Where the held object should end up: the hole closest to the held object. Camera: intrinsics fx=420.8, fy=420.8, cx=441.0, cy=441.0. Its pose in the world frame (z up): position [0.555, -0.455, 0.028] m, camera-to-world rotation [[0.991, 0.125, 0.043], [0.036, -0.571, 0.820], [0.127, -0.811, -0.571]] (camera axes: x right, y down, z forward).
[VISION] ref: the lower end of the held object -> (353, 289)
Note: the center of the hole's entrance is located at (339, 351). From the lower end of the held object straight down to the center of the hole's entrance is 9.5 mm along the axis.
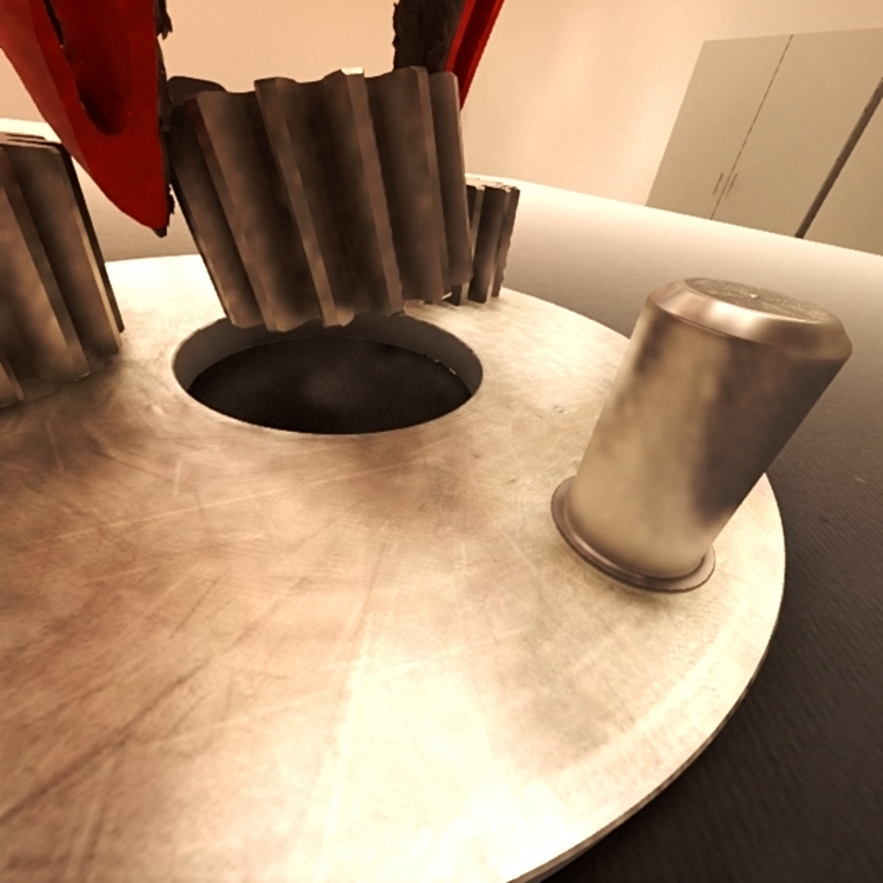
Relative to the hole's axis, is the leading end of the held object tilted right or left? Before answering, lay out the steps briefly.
Leading end at (353, 289)
20 mm back along its center line: (320, 150)
If it were straight, that would be at (354, 150)
The difference has a component of 34.3 px left
At about 7.04 px/mm, that's 34.3 / 7.04 = 4.9 mm
Its rear end leans asin(4.9 / 20) = 14° that way, so its leading end points right
So: right

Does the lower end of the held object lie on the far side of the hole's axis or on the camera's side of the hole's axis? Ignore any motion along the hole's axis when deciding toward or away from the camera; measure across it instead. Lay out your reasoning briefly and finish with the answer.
Leading end at (353, 289), hole at (339, 351)
Gap along the axis ≈ 9.5 mm
Pushed straight in, it lands at (353, 340)
Its miss has a component of 11.8 px away from the camera
Scale that way ≈ 2.23 px/mm
Offset = 11.8 / 2.23 = 5.3 mm
So: far side

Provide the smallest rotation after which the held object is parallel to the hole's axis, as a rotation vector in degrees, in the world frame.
[1, 15, 0]

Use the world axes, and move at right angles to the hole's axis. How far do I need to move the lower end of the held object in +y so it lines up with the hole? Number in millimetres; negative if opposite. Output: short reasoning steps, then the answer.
Move right ≈ -2.4 mm, along [0.98, 0.22, 0.00]
Move away from the camera ≈ -5.3 mm, along [-0.22, 0.98, 0.00]
y: -2.4 × 0.22 + -5.3 × 0.98 = -5.7 mm
So: -5.7

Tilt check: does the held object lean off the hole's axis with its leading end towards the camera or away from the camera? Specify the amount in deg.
4° towards

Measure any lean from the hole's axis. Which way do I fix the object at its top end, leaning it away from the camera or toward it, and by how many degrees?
Toward the camera, 4°

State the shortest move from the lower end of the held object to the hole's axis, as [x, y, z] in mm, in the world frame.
[-1.2, -5.7, 0.0]

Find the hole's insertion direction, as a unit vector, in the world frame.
[0.00, 0.00, -1.00]
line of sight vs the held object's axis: 78°
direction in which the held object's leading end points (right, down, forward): [0.13, 0.82, 0.55]
